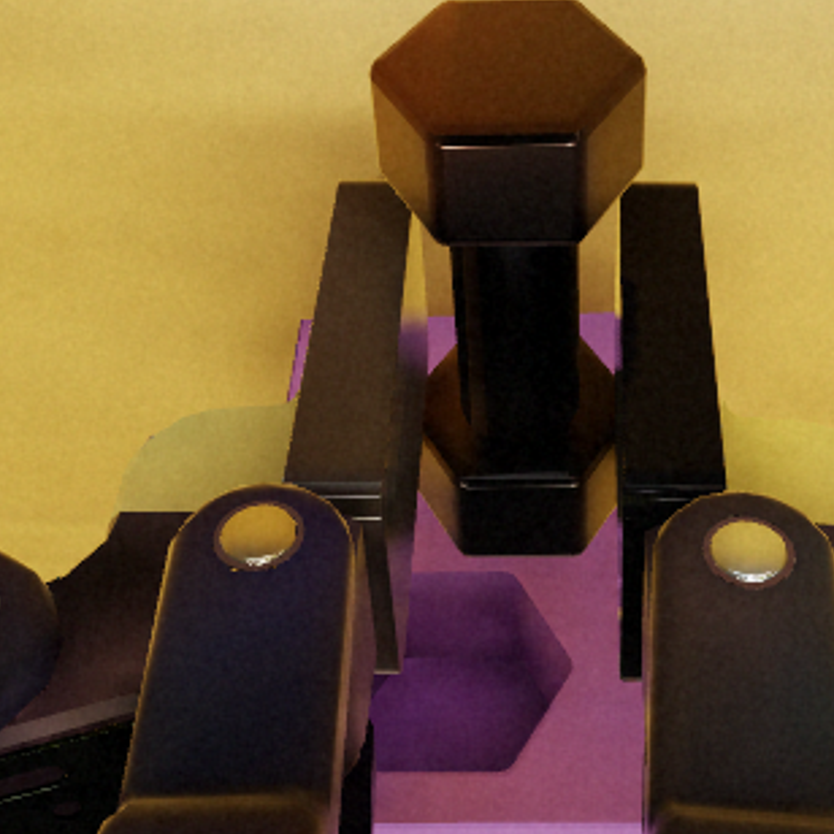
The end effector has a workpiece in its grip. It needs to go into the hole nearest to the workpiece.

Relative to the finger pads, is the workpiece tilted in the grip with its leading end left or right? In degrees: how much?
Right, 0.6 degrees
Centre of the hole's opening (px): [445, 666]
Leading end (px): [523, 485]
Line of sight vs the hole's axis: 34.8 degrees
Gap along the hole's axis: 28 mm
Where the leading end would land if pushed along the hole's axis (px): [534, 661]
